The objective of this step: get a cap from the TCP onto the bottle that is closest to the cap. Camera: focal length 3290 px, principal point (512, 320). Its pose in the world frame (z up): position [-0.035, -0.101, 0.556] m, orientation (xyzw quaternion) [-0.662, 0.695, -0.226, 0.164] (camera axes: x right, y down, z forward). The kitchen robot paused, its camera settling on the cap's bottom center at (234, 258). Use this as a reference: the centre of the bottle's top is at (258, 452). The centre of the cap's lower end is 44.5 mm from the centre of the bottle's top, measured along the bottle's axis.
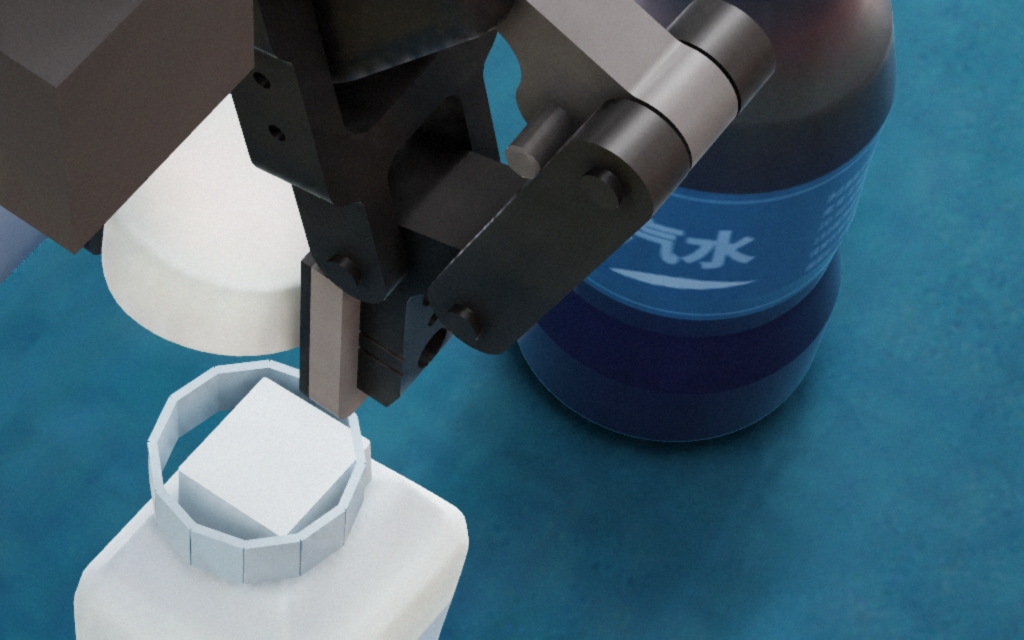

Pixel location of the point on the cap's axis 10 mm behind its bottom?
(242, 210)
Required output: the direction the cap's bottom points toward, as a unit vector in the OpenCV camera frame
[-0.18, 0.63, 0.76]
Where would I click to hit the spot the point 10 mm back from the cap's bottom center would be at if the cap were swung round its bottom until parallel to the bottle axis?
(234, 217)
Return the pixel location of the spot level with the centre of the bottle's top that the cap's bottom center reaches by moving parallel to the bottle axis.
(234, 423)
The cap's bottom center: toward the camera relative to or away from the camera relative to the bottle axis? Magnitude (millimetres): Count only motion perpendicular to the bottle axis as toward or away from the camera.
5.0 mm away
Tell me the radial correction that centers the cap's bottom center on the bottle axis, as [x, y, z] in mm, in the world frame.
[-5.1, -3.4, 0.0]
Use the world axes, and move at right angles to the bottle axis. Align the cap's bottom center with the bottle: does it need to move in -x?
yes
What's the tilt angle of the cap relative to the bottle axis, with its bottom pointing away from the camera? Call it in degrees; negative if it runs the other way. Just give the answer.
-7
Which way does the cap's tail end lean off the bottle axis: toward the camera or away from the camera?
away
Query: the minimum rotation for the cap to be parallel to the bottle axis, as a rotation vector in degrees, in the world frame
[-7, -7, 0]
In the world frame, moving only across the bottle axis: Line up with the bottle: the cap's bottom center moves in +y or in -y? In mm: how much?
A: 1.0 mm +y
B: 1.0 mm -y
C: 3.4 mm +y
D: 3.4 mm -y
D
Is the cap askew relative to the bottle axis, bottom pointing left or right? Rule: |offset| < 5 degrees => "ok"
left
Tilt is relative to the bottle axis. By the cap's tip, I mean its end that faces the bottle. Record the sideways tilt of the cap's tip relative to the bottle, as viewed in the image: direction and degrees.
Left, 6°
